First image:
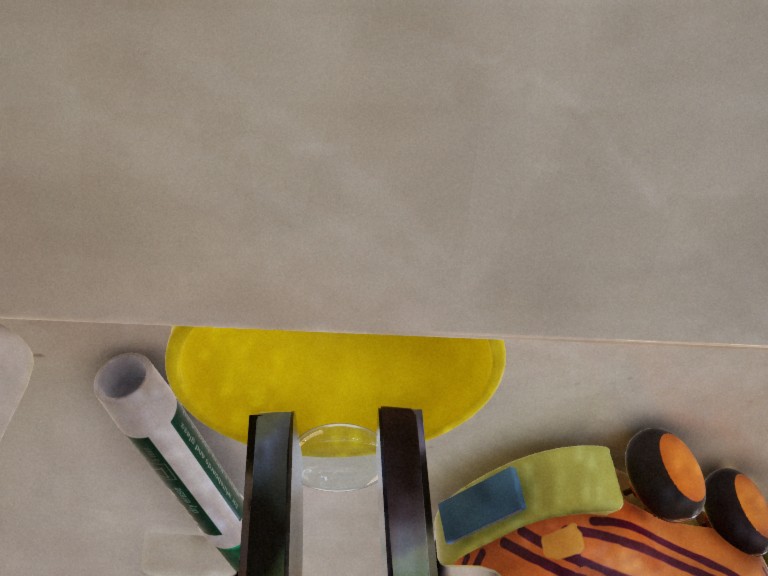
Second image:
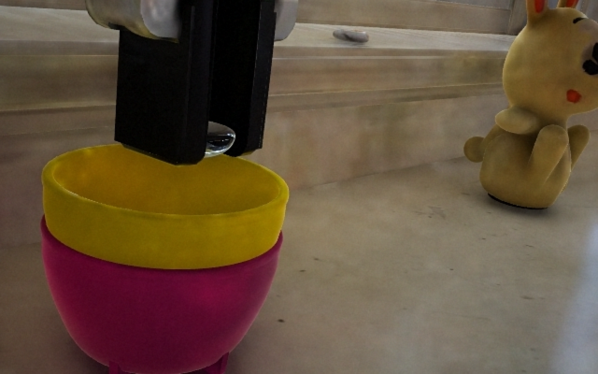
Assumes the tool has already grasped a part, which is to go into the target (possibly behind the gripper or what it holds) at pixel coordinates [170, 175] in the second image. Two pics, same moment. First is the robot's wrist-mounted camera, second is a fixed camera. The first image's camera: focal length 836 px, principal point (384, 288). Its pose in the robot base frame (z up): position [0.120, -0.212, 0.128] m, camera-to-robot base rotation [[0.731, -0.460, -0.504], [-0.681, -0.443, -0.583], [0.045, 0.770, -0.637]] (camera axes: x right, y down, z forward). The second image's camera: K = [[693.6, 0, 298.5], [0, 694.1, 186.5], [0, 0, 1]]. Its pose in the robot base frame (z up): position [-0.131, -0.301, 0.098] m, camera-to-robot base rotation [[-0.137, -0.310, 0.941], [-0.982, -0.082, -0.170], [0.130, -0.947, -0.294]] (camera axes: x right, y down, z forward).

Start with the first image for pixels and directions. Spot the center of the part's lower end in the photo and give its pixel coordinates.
(338, 436)

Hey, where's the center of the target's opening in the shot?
(337, 377)

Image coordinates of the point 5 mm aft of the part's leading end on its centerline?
(339, 461)

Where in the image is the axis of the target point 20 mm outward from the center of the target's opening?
(339, 483)

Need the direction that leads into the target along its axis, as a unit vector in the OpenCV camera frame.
[-0.05, -0.77, 0.64]

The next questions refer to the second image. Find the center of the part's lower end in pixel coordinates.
(194, 154)

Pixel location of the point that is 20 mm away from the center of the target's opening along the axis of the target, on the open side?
(176, 94)

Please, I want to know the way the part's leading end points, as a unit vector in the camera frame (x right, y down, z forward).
[-0.11, 0.95, 0.28]

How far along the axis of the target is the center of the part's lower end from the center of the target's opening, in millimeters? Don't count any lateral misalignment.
7.2 mm

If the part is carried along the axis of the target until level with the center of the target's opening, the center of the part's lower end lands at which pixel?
(192, 183)

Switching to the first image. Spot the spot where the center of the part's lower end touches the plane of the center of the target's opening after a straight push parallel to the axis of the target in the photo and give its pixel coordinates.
(338, 401)

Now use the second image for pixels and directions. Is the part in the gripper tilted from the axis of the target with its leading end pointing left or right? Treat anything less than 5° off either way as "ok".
ok

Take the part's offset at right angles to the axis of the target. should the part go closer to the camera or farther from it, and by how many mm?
farther from the camera, 5.3 mm

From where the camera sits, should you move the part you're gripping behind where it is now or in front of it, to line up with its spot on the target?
Behind
